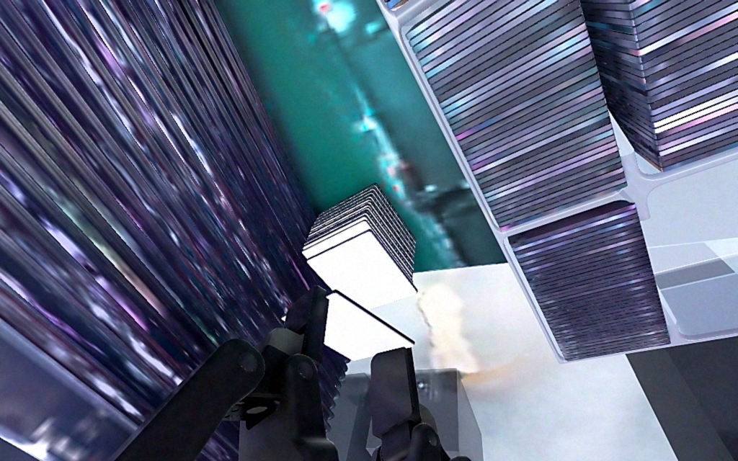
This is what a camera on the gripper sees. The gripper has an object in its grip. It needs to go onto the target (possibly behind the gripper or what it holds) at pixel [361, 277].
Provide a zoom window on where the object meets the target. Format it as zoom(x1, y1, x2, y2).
zoom(240, 200, 450, 410)
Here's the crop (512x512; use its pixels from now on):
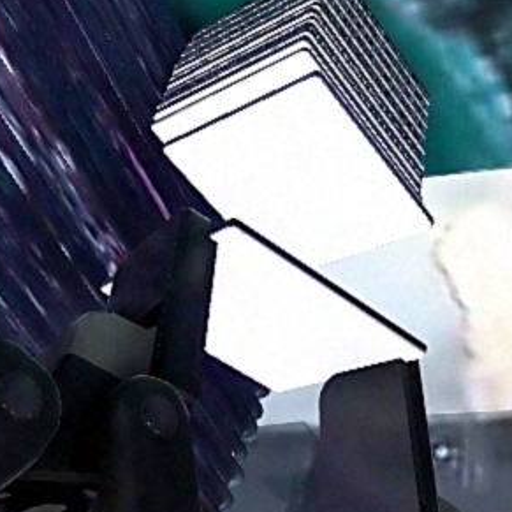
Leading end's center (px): (260, 311)
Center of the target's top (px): (296, 188)
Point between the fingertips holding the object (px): (272, 300)
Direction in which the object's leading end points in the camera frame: [0.22, -0.71, 0.66]
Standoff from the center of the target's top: 36 mm
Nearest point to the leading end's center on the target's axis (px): (258, 311)

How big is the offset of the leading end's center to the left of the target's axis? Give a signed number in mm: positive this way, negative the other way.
0

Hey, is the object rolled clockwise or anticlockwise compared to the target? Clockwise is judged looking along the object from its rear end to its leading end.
Anticlockwise

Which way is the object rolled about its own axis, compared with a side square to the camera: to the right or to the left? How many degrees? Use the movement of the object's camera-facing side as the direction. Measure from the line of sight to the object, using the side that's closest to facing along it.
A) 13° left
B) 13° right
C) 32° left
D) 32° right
D

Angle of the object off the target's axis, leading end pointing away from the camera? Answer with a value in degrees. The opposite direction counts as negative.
-12

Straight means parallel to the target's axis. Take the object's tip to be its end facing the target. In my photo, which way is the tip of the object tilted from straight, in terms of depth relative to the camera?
Toward the camera
